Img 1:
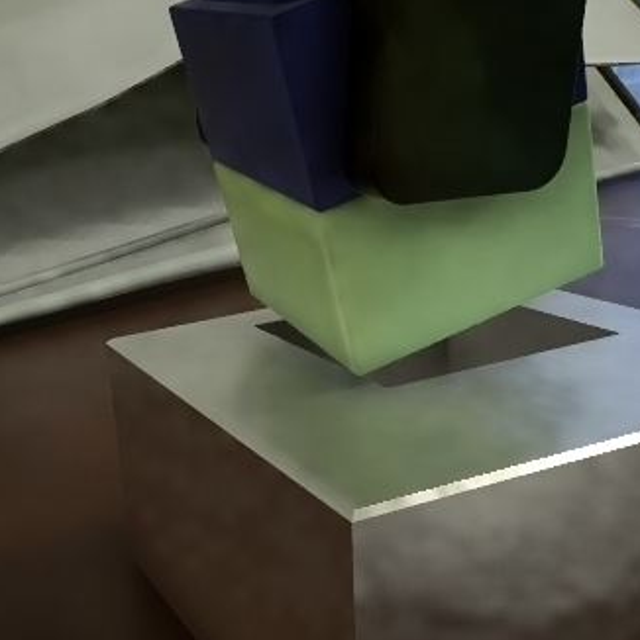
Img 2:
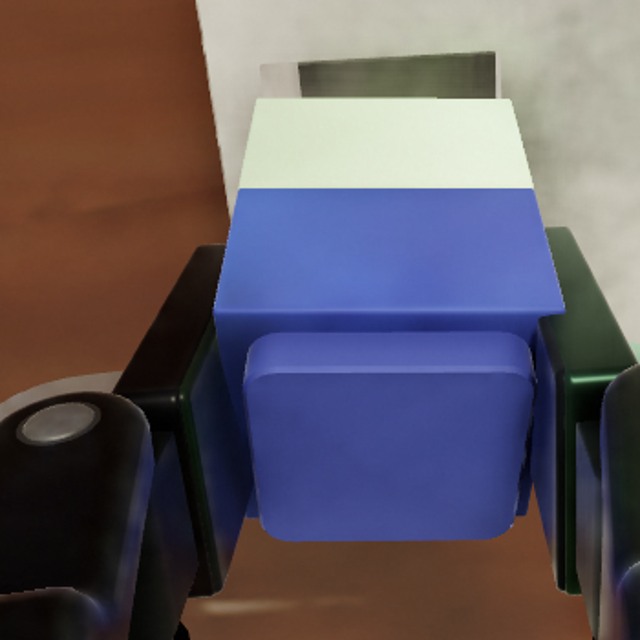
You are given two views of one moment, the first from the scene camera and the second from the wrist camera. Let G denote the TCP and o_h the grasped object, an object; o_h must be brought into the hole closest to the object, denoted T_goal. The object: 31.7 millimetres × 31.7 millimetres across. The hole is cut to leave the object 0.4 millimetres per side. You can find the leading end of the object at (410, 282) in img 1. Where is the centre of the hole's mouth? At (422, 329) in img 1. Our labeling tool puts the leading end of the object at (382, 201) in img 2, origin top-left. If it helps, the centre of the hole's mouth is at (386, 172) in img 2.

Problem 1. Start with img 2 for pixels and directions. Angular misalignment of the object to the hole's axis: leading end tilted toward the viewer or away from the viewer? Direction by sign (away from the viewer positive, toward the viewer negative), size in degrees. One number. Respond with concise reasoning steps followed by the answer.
If it were straight, the object would be seen about 22° from end-on
It's seen about 35° from end-on
Its tail end leans 35 - 22 = 13° away from the viewer, so its leading end points toward the viewer
So: -13
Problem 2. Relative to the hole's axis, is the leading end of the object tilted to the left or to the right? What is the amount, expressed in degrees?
Left, 9°
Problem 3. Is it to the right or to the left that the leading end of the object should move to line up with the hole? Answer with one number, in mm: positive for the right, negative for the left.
-0.4
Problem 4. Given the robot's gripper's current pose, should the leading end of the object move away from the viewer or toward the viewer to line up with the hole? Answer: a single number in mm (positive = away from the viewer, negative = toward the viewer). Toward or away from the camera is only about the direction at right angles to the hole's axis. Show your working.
Img 2: leading end at (382, 201), hole at (386, 172)
Img 1: leading end at (410, 282), hole at (422, 329)
Let g be the gap along the axis, d the offset away from img 2's camera, and s the offset to the right in img 2
s ≈ 0.4 mm
In img 2 it looks 3.8 mm out along the axis: 0.34 g + 0.94 d = 3.8
In img 1 it looks 5.9 mm out along the axis: 0.96 g - 0.09 d - 0.27 s = 5.9
Solving: g = 6.4 mm, d = 1.7 mm
So: -1.7
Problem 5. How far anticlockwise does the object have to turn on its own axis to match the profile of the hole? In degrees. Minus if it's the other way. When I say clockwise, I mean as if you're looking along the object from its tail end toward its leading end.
5
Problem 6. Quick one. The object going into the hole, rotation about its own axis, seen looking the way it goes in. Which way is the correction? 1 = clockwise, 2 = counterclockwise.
2
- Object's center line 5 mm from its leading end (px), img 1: (402, 246)
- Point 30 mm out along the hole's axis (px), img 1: (422, 86)
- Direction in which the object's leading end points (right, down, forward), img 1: [0.31, 0.83, 0.47]
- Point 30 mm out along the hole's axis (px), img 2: (364, 262)
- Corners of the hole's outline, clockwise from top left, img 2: (258, 64), (500, 50), (504, 273), (287, 279)
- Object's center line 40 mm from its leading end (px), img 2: (388, 433)
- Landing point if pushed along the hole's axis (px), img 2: (386, 184)
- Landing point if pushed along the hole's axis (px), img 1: (410, 331)
